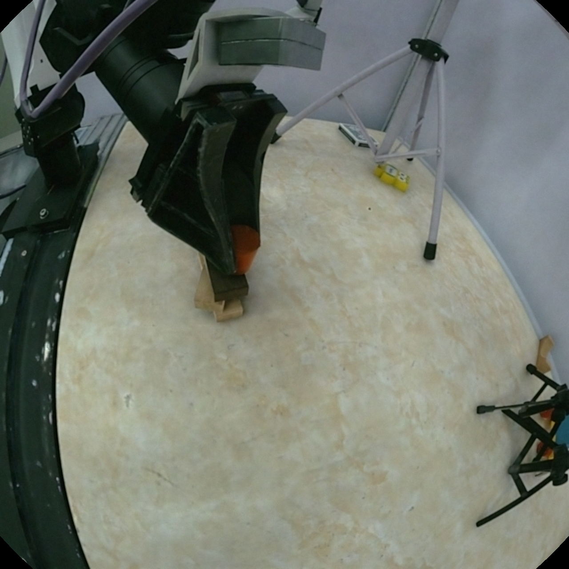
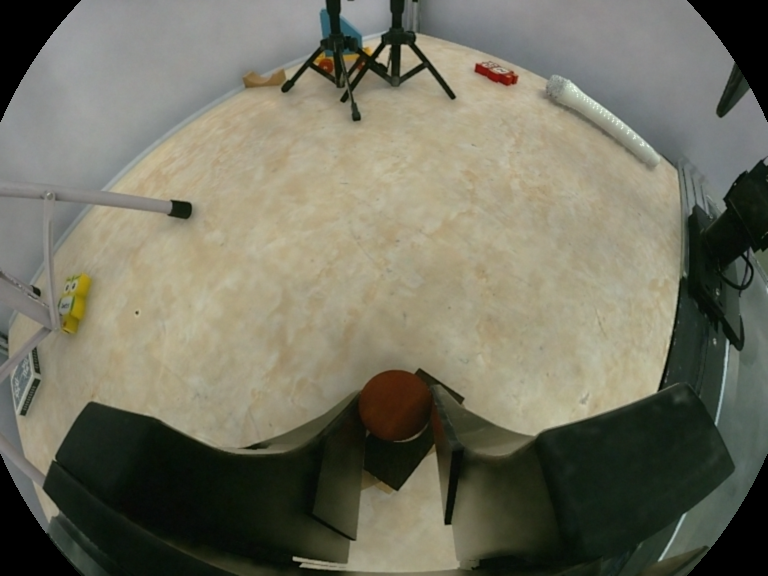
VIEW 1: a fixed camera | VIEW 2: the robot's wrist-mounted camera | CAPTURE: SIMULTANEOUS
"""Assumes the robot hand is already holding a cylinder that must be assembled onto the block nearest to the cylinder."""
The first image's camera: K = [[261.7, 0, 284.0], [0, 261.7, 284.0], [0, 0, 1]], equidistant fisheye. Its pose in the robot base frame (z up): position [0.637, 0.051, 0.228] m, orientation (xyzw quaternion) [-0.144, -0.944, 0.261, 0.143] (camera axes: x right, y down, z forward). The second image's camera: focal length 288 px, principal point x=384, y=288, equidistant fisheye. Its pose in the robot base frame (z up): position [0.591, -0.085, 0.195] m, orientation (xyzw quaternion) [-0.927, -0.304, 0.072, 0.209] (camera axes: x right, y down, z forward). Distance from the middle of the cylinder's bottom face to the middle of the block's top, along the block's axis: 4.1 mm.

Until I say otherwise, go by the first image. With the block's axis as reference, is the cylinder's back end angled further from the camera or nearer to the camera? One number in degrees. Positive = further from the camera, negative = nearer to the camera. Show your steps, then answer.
Leading end at x=234, y=261
20 mm back along its center line: x=240, y=245
If it were straight, that would be at x=236, y=245
The difference has a component of 0.7 px further from the camera
At about 0.95 px/mm, that's 0.7 / 0.95 = 0.7 mm
Its back end leans asin(0.7 / 20) = 2° that way, so its leading end points nearer to the camera
Final answer: 2

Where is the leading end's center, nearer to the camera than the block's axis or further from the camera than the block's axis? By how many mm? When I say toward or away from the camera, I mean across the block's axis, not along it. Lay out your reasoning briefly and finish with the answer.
Leading end at x=234, y=261, block at x=223, y=261
Gap along the axis ≈ 4.1 mm
Pushed straight on, it lands at x=234, y=263
Its miss has a component of 2.0 px nearer to the camera
Scale that way ≈ 0.92 px/mm
Offset = 2.0 / 0.92 = 2.2 mm
Final answer: Nearer, 2.2 mm

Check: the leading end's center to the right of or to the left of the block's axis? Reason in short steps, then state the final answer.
Leading end at x=234, y=261, block at x=223, y=261
Gap along the axis ≈ 4.1 mm
Pushed straight on, it lands at x=234, y=263
Its miss has a component of 11.5 px to the right
Scale that way ≈ 1.15 px/mm
Offset = 11.5 / 1.15 = 10.0 mm
Final answer: Right

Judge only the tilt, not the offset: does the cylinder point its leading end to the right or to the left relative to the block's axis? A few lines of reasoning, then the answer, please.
Leading end at x=234, y=261
20 mm back along its center line: x=240, y=245
If it were straight, that would be at x=236, y=245
The difference has a component of 3.9 px to the right
At about 1.25 px/mm, that's 3.9 / 1.25 = 3.1 mm
Its back end leans asin(3.1 / 20) = 9° that way, so its leading end points to the left
Final answer: Left
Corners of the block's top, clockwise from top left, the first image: x=200, y=239, x=232, y=233, x=249, y=286, x=213, y=294
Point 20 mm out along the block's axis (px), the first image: x=223, y=246
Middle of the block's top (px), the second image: x=409, y=430
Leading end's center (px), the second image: x=400, y=412
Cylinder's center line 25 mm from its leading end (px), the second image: x=395, y=406
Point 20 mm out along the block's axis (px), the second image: x=412, y=432
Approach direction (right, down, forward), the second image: [0.01, 0.43, 0.90]
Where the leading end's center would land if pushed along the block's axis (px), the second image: x=400, y=412
